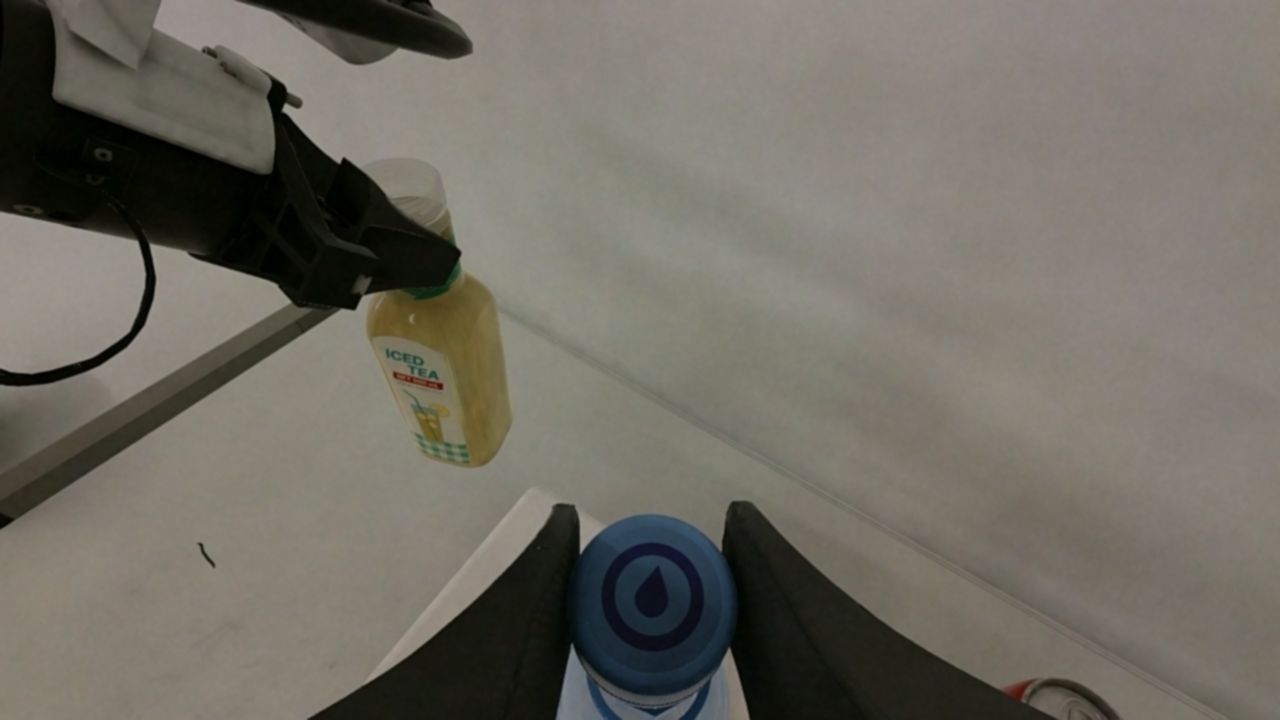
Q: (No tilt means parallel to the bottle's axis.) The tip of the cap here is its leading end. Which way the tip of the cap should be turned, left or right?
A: It should be turned to the left.
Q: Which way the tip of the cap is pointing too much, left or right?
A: It points too much to the right.
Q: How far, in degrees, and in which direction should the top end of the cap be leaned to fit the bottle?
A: 2° to the right
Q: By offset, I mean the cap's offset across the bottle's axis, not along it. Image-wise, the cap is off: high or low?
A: High
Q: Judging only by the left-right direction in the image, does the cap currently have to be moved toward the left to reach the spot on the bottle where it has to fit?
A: No
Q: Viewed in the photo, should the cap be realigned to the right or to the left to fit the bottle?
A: Right
